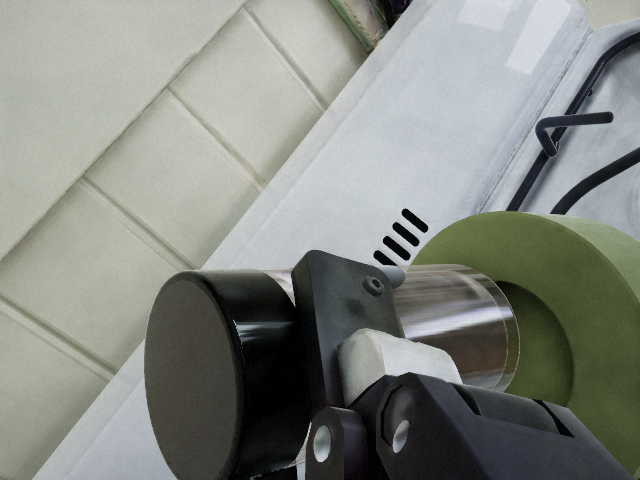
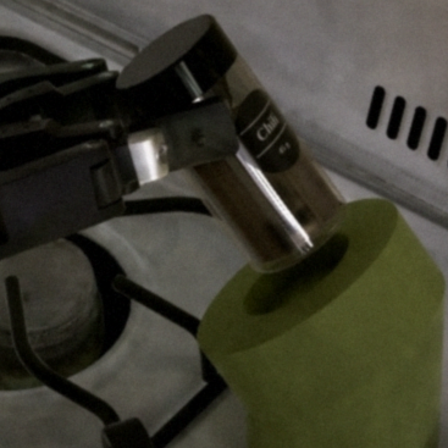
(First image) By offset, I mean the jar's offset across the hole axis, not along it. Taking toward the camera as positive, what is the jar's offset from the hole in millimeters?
-4.0 mm
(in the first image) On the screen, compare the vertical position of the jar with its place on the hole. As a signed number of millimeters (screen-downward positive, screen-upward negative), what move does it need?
+9.2 mm
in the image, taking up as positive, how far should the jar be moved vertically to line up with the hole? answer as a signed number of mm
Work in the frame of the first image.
-9.2 mm
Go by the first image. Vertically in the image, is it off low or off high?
High
